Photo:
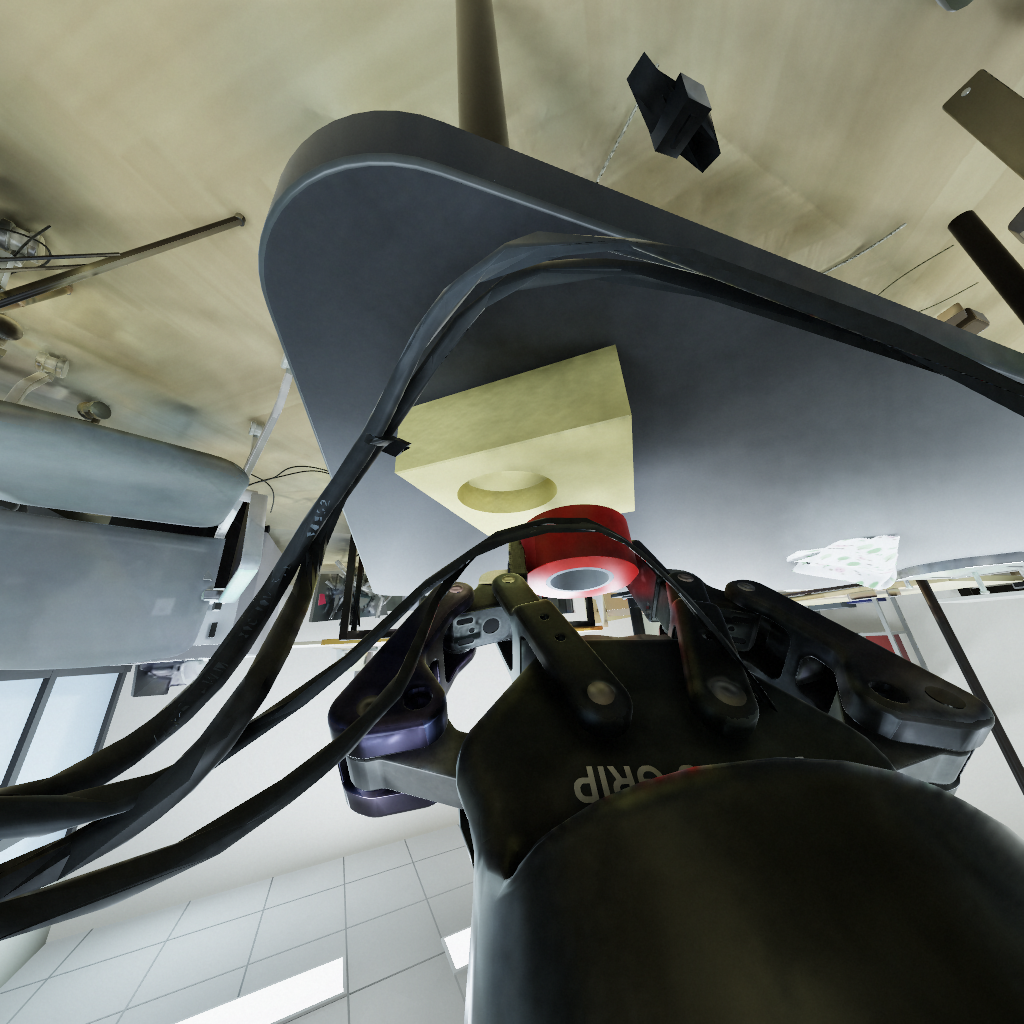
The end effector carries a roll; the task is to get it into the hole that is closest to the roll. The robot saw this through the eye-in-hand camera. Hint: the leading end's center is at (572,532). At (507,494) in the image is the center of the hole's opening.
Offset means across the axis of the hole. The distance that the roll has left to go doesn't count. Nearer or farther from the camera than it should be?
nearer
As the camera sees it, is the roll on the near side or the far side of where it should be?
the near side
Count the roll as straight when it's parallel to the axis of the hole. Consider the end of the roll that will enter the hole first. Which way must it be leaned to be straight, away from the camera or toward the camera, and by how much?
Toward the camera, 11°
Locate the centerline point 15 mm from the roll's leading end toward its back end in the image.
(576,561)
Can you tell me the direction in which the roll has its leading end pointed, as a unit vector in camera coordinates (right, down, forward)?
[-0.03, -0.85, 0.53]
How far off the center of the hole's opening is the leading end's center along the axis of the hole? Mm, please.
24.9 mm
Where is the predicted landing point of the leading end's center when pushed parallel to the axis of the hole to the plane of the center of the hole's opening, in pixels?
(566,486)
